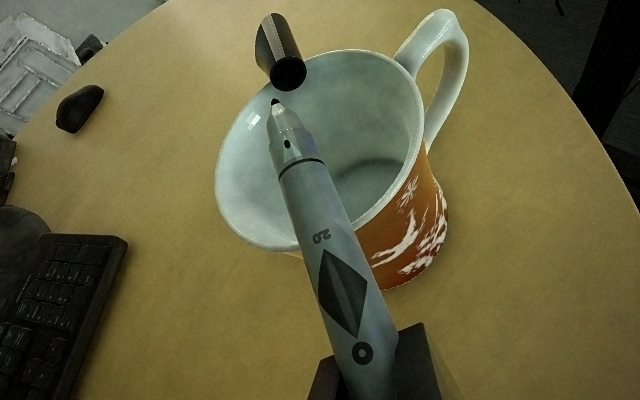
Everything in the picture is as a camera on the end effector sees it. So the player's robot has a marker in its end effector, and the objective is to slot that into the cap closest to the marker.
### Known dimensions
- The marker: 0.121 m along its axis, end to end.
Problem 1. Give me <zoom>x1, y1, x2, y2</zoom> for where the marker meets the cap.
<zoom>190, 20, 330, 160</zoom>
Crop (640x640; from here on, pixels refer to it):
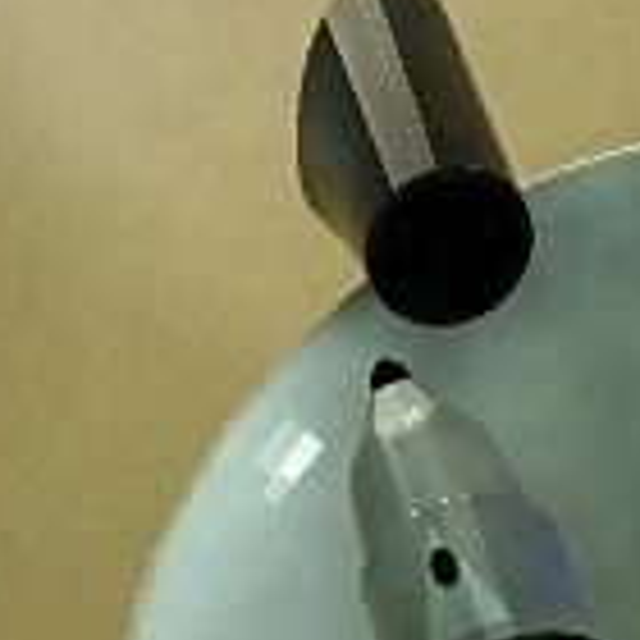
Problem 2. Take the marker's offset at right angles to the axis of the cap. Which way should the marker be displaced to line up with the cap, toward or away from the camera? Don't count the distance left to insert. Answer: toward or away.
away
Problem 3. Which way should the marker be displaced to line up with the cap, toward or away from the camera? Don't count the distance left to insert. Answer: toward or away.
away
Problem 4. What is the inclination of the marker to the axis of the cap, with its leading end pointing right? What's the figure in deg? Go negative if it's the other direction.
-1
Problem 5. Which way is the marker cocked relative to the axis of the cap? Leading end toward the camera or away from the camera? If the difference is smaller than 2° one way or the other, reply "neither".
Toward
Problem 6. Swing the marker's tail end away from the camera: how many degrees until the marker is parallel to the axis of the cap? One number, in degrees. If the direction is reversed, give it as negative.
-4
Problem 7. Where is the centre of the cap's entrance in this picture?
(451, 250)
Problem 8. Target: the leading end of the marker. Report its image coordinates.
(380, 353)
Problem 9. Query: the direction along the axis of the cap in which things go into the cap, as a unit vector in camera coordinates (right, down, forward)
[-0.30, -0.79, 0.54]
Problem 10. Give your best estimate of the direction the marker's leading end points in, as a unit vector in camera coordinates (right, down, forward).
[-0.32, -0.82, 0.48]
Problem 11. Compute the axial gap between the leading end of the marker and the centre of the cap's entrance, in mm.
20 mm
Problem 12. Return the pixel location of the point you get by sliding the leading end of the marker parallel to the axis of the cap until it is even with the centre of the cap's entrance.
(331, 213)
